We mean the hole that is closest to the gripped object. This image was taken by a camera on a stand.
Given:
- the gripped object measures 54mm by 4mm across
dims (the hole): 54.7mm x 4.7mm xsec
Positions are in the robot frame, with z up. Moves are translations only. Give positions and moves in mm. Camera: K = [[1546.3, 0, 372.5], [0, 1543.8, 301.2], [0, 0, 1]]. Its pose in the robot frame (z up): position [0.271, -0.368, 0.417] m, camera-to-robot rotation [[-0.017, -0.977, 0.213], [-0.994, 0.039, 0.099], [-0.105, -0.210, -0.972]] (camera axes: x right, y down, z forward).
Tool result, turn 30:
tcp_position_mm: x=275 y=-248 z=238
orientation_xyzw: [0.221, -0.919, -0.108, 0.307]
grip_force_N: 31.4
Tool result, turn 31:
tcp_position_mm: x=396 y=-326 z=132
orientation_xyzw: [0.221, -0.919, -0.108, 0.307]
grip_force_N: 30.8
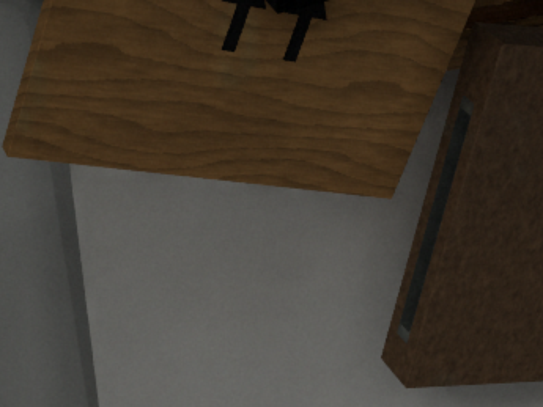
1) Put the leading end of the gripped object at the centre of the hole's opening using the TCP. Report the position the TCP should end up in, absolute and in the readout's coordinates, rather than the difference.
x=371 y=-324 z=115
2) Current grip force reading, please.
30.8 N
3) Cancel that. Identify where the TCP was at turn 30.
x=275 y=-248 z=238
